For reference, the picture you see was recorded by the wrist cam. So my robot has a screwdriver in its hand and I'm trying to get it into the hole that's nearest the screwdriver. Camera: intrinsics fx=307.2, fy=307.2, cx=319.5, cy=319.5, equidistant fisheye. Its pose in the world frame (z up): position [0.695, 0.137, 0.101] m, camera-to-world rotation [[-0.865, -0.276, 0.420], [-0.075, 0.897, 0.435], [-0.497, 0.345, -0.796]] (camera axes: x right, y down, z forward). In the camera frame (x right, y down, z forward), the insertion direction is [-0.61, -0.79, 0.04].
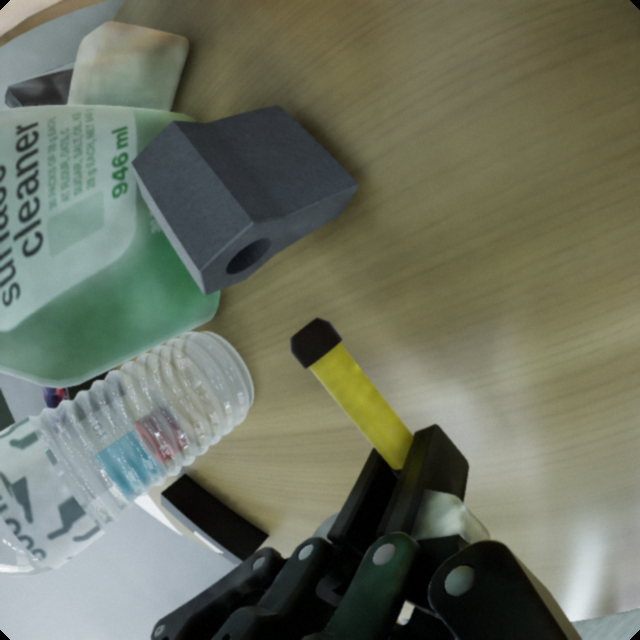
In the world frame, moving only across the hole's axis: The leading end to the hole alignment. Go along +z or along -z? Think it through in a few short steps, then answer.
Move right ≈ 0.0 mm, along [-0.49, -0.58, -0.65]
Move to the far side ≈ -4.0 mm, along [0.42, 0.50, -0.76]
z: 0.0 × -0.65 + -4.0 × -0.76 = 3.0 mm
Answer: +z

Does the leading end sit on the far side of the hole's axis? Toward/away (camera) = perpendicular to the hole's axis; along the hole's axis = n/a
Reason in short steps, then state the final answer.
Leading end at (303, 328), hole at (248, 256)
Gap along the axis ≈ 25.0 mm
Pushed straight in, it lands at (251, 260)
Its miss has a component of 4.5 px to the far side
Scale that way ≈ 1.14 px/mm
Offset = 4.5 / 1.14 = 3.9 mm
Answer: Yes

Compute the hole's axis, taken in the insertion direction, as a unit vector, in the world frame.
[0.76, -0.65, 0.00]

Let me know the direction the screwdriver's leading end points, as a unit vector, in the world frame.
[0.77, -0.64, 0.01]

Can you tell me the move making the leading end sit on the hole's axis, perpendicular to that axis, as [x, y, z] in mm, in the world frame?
[-1.7, -2.0, 3.0]

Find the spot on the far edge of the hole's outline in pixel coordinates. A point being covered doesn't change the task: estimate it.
(254, 263)

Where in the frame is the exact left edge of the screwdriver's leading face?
(286, 341)

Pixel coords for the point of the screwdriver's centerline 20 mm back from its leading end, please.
(347, 383)

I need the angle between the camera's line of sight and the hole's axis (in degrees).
70

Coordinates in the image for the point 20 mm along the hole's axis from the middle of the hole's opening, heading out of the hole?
(291, 313)

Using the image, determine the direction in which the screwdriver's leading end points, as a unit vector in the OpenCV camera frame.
[-0.62, -0.78, 0.03]
